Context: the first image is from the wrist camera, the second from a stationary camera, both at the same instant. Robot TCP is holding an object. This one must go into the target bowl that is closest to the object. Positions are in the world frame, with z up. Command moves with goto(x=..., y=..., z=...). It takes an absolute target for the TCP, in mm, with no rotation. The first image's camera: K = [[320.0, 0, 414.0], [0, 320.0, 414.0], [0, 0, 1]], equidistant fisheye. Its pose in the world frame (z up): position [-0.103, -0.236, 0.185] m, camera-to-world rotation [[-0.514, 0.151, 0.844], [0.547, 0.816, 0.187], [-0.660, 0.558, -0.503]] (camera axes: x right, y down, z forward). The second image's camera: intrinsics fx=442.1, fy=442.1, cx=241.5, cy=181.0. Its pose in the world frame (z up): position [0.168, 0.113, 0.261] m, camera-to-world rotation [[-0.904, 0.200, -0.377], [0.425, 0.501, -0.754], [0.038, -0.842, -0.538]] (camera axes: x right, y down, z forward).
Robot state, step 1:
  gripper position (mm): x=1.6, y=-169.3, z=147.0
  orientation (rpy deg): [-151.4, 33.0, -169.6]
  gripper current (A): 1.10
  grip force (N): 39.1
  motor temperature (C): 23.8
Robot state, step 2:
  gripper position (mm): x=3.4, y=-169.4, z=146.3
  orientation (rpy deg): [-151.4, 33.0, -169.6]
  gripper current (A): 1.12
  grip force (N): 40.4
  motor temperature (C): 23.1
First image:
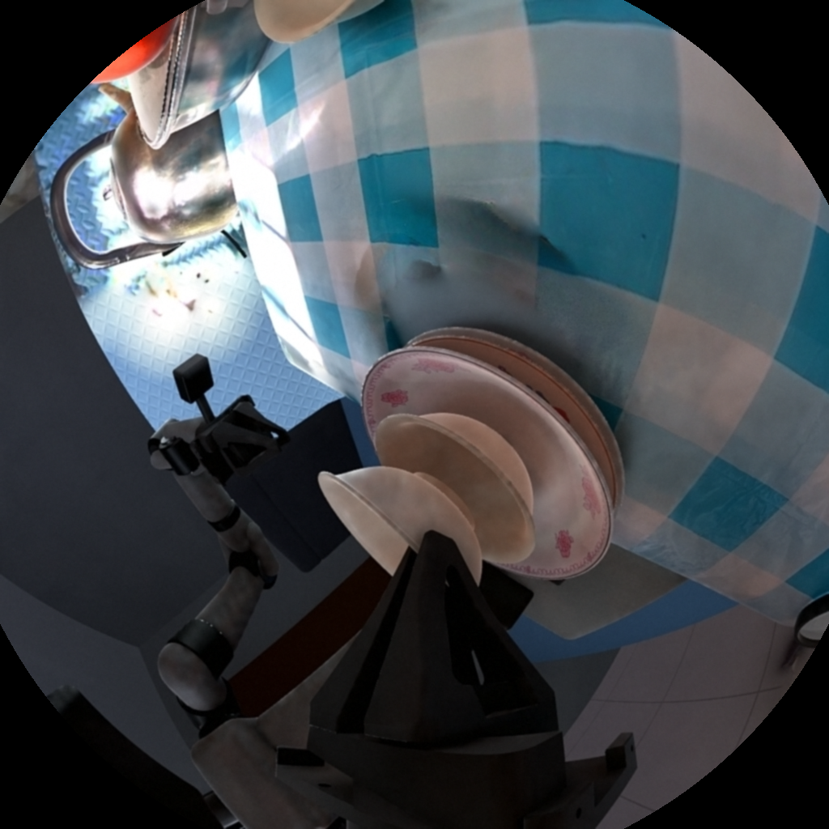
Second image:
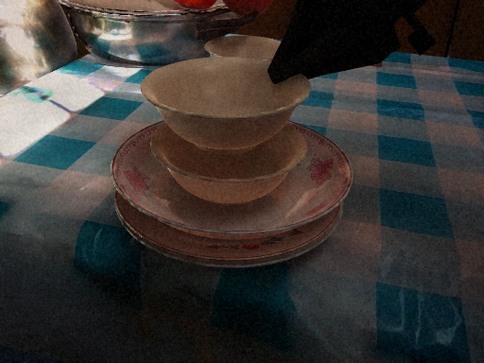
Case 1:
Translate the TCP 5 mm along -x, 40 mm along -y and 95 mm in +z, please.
goto(x=-1.6, y=-209.4, z=241.3)

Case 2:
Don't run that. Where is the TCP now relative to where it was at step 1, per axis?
x=1.8, y=-0.1, z=-0.7

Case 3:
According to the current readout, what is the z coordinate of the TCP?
146.3 mm
